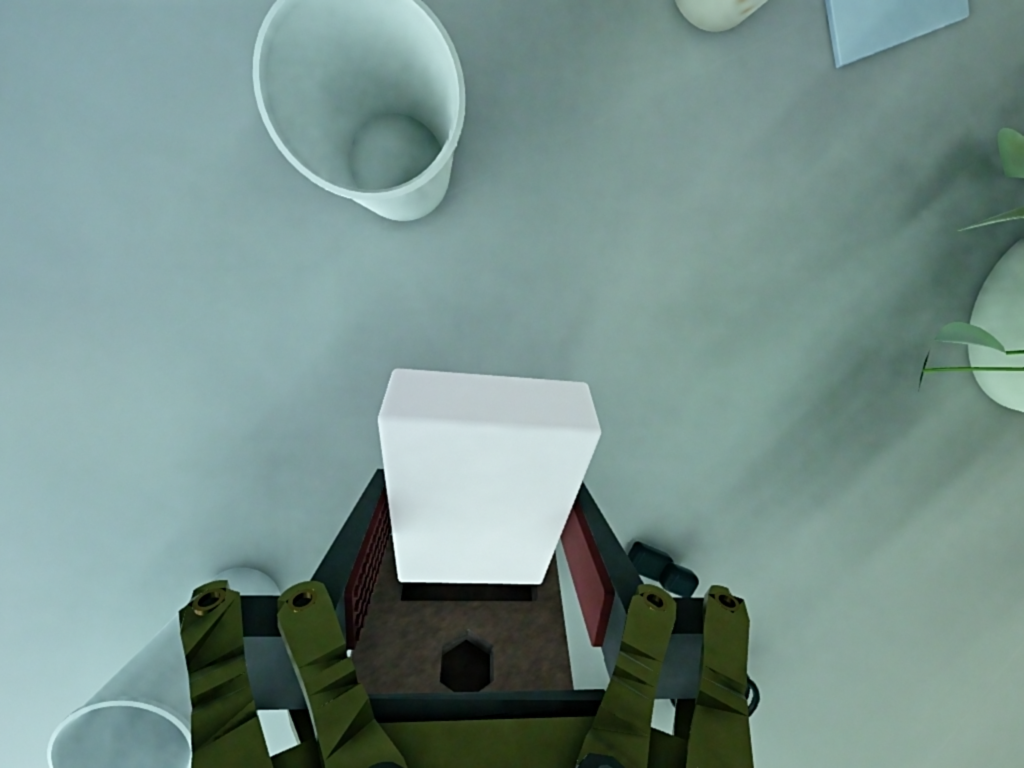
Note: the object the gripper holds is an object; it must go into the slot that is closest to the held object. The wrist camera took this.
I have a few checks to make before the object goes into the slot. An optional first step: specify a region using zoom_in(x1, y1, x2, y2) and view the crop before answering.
zoom_in(320, 380, 640, 700)
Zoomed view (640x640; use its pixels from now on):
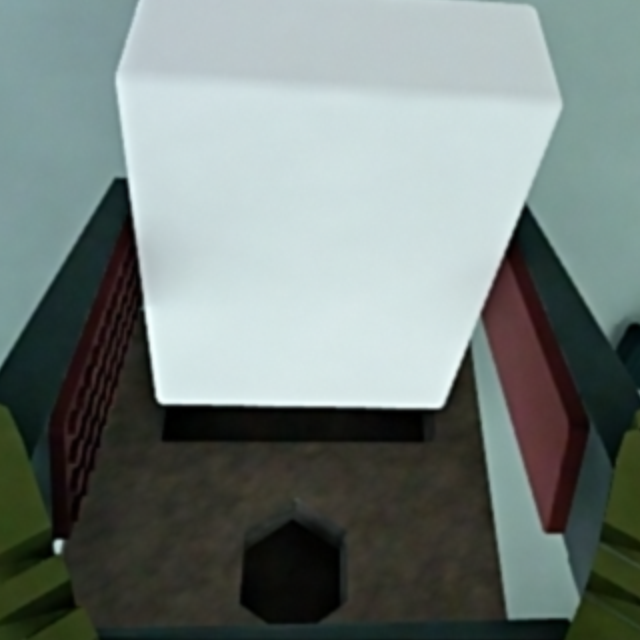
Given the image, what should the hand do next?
It's lined up and straight, so push it straight in.
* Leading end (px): (304, 356)
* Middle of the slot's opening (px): (300, 386)
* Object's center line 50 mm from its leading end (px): (320, 237)
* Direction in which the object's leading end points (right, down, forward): [-0.13, 0.76, 0.64]
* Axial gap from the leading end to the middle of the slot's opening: 15.6 mm
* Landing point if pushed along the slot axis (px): (300, 384)
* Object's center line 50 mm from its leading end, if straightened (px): (323, 241)
